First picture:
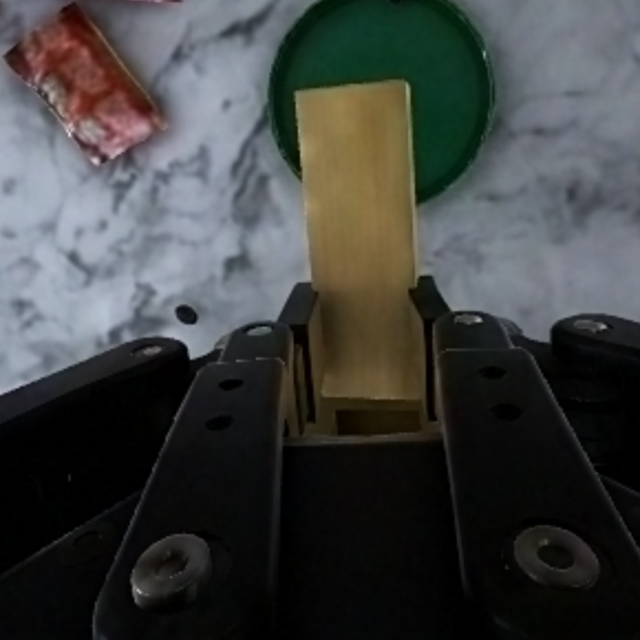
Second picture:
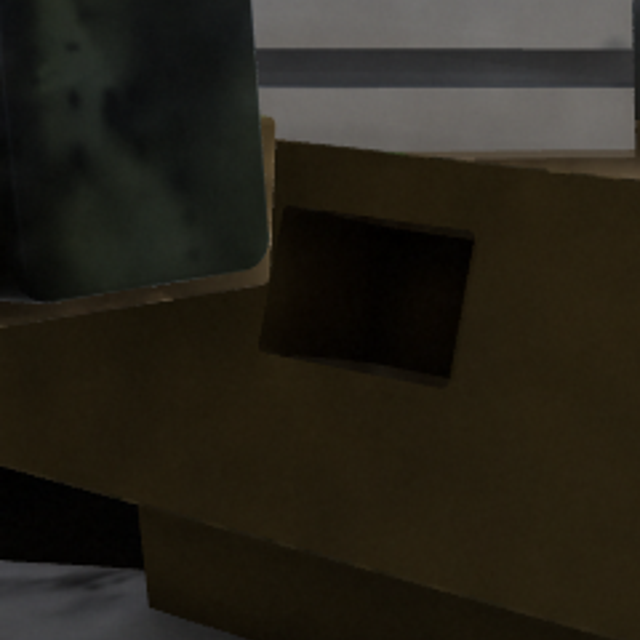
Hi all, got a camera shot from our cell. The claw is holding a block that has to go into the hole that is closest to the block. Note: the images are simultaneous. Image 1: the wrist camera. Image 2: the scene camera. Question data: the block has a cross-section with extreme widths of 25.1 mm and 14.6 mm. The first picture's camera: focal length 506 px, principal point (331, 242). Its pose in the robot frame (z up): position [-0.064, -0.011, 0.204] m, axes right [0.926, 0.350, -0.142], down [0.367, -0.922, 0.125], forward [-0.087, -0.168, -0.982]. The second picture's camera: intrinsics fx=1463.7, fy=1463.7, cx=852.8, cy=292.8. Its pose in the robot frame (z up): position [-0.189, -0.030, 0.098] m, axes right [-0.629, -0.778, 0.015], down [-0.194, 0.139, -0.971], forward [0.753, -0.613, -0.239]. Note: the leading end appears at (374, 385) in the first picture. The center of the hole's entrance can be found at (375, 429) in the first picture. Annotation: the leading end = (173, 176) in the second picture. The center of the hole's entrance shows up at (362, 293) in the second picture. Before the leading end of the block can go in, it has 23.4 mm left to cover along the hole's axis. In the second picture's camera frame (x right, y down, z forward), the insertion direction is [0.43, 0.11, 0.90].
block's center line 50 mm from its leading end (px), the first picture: (361, 196)
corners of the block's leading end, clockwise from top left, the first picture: (334, 371), (424, 374), (421, 401), (321, 397)
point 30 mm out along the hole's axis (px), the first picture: (368, 347)
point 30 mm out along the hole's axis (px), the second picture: (101, 253)
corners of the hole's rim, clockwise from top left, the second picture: (284, 204), (475, 231), (447, 390), (257, 351)
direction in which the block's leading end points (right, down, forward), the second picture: [0.44, -0.13, 0.89]
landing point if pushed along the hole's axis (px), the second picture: (365, 218)
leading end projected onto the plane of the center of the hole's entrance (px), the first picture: (379, 450)
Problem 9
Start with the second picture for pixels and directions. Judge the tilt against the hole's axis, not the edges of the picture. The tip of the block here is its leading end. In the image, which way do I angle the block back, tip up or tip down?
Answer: Tip down
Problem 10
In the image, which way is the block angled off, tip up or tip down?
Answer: Tip up
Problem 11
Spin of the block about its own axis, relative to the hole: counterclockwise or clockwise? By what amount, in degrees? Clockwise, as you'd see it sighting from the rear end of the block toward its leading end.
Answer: clockwise, 5 deg
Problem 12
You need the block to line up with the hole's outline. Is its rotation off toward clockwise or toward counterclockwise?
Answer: It's off toward clockwise.
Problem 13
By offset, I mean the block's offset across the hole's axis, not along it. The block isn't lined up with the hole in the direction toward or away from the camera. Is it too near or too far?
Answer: Too far
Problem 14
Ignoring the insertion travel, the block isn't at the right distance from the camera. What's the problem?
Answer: It's too far from the camera.
